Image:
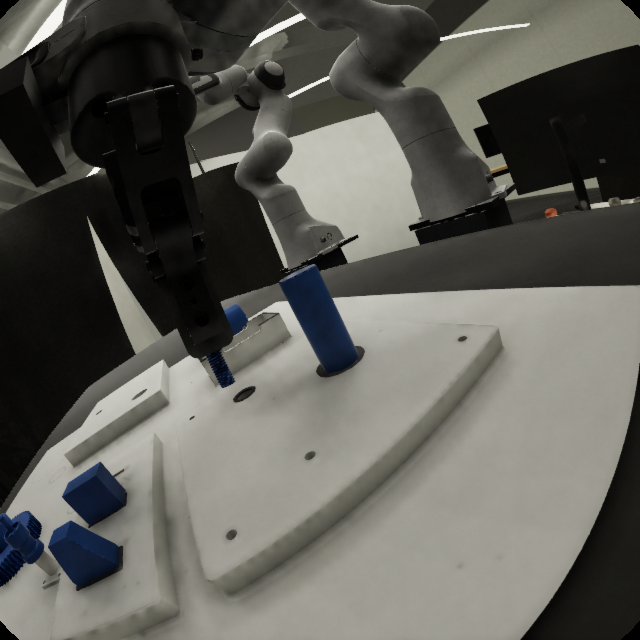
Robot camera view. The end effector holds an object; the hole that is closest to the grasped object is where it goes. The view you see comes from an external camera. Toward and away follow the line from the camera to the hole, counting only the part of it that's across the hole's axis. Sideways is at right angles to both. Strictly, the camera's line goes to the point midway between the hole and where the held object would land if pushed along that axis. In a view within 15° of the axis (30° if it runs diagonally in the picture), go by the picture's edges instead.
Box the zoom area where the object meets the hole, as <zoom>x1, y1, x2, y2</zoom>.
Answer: <zoom>170, 320, 270, 420</zoom>
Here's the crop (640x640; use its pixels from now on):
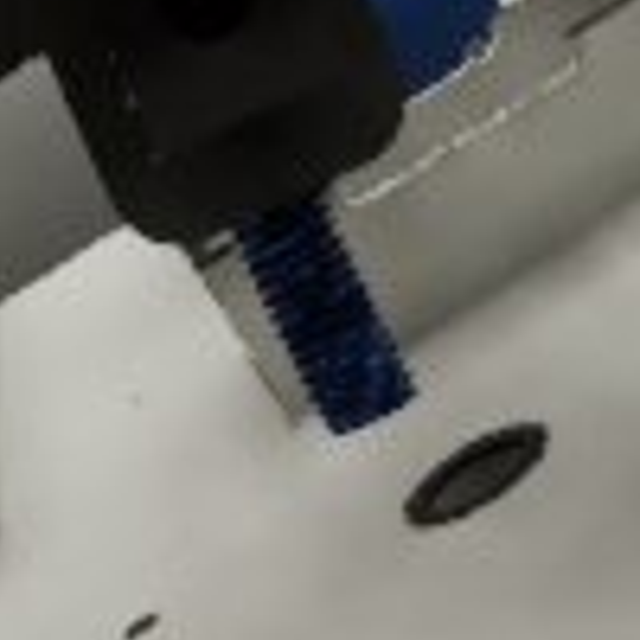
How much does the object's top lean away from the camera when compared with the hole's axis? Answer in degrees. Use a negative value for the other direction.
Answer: 6
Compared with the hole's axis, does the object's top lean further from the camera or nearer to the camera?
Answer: Further
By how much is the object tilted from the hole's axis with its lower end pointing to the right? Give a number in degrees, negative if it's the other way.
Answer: -6
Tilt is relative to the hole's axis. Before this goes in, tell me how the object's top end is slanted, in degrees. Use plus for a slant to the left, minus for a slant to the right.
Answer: -6°
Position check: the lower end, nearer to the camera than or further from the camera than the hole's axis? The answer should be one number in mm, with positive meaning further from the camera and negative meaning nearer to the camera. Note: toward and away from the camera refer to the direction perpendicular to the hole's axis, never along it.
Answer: 4.2
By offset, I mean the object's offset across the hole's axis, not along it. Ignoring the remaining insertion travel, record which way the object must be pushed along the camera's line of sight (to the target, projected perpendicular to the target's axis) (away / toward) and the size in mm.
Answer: Toward, 4.2 mm
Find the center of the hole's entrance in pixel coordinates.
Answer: (475, 474)
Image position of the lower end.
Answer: (373, 412)
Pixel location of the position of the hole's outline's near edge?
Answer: (488, 491)
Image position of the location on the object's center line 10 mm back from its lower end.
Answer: (313, 293)
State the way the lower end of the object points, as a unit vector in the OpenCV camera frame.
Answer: [0.40, 0.91, 0.12]
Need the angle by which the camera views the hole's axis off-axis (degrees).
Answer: 70
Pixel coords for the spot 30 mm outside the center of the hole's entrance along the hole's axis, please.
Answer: (262, 129)
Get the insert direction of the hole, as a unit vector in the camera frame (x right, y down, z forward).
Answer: [0.43, 0.86, 0.26]
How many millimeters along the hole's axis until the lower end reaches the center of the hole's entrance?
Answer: 6.9 mm
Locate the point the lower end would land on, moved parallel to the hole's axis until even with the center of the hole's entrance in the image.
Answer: (421, 486)
